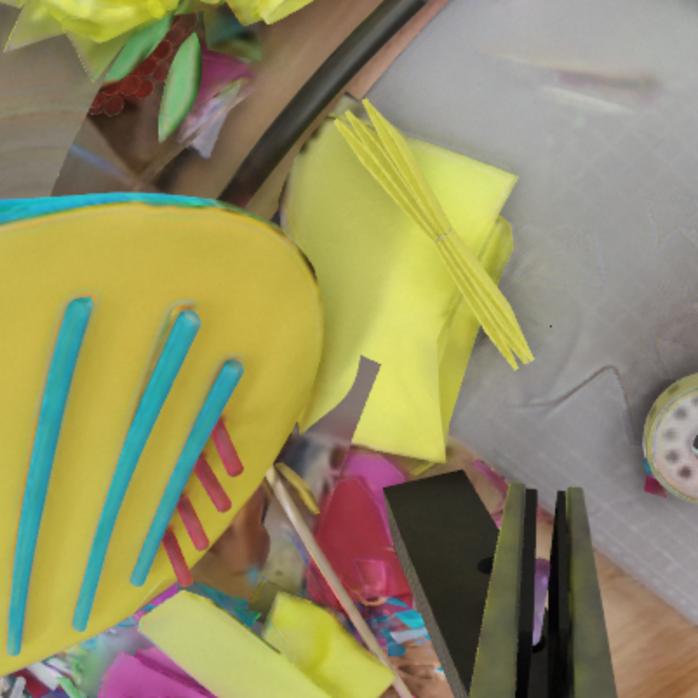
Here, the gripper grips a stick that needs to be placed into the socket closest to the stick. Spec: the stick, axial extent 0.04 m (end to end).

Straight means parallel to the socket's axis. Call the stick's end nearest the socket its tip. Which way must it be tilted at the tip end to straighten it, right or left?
right
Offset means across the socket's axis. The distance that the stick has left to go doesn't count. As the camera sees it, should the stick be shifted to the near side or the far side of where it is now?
the far side
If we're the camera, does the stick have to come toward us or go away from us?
away from us
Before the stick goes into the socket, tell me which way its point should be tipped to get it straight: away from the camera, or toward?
Toward
